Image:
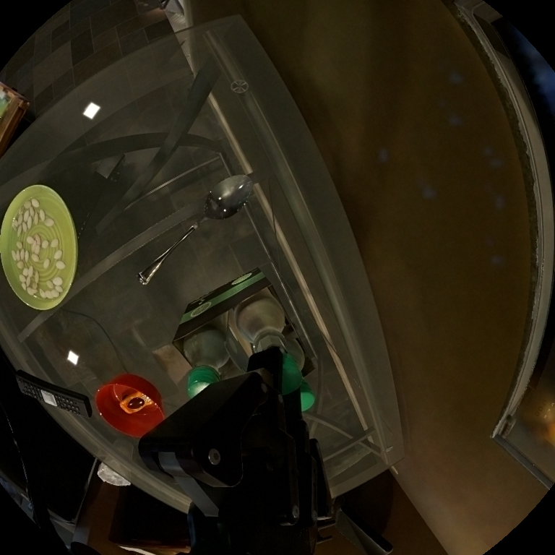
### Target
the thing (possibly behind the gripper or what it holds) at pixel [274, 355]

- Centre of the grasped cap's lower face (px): (278, 367)
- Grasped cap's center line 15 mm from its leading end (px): (283, 380)
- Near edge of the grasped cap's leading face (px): (273, 353)
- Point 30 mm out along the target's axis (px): (283, 380)
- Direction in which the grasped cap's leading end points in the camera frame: [-0.22, -0.30, 0.93]
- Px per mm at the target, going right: 1.4
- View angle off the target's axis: 34°
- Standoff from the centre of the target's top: 8.4 mm
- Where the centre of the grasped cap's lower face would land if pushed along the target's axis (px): (276, 360)
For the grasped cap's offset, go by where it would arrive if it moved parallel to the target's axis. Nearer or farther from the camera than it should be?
farther
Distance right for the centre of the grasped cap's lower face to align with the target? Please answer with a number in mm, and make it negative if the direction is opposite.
-0.1
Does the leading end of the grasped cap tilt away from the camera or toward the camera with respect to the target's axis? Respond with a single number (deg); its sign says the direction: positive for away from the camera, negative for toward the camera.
-4
